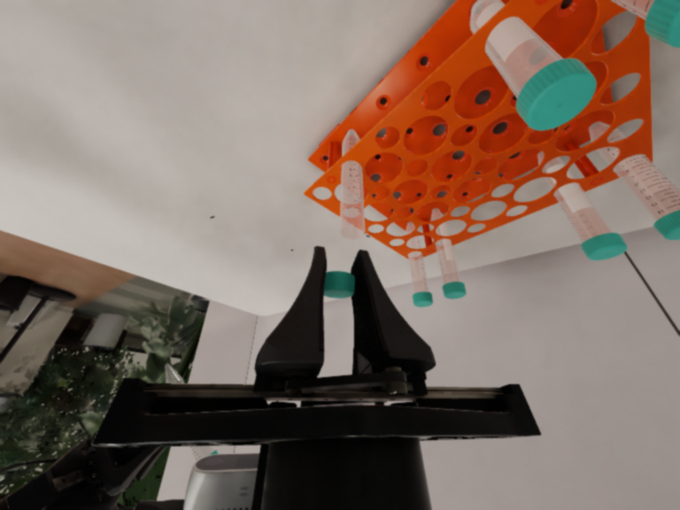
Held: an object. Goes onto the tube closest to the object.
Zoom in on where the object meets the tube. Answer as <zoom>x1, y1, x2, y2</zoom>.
<zoom>290, 210, 400, 320</zoom>
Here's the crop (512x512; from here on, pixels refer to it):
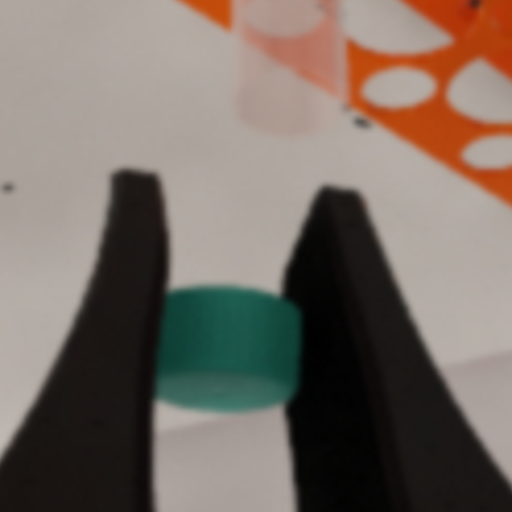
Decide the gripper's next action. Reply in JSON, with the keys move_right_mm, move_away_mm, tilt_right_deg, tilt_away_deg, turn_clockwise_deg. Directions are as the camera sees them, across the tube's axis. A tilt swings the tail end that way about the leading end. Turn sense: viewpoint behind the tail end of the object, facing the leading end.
{"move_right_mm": 8.5, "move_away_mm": -7.3, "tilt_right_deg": 0, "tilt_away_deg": -5, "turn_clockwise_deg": 0}
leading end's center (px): (222, 315)
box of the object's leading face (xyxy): [142, 284, 302, 342]
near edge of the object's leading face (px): (220, 284)
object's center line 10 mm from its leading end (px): (219, 387)
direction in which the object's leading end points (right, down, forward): [0.03, -0.90, 0.44]
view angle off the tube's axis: 53°
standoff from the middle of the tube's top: 29.6 mm
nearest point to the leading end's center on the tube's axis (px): (288, 291)
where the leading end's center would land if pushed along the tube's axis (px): (228, 133)
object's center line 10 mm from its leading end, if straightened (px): (219, 385)
